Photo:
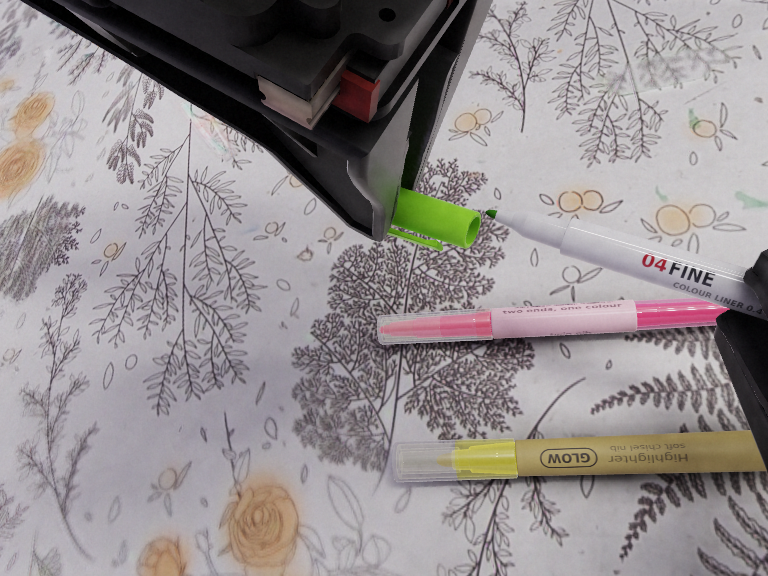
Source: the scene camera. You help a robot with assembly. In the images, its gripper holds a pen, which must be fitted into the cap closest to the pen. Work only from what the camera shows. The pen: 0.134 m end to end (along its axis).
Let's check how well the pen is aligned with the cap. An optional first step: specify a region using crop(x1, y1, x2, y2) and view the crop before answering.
crop(430, 120, 600, 290)
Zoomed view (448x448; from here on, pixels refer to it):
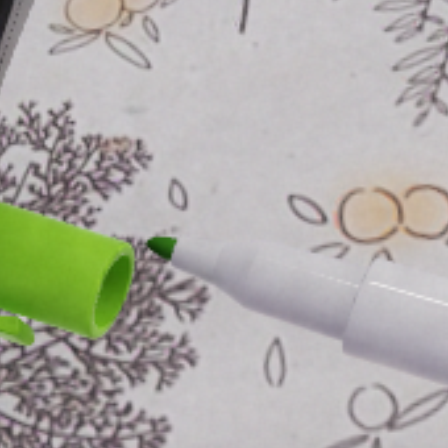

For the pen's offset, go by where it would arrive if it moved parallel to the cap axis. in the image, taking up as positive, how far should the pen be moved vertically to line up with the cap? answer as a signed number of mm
-6 mm

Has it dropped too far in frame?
No

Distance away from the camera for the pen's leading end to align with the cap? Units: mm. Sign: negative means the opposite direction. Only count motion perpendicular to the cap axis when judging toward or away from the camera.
0
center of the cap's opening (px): [111, 291]
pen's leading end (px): [146, 241]
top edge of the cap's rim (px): [124, 254]
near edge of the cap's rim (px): [100, 288]
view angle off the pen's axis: 73°
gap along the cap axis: 2 mm
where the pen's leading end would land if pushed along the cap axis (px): [129, 236]
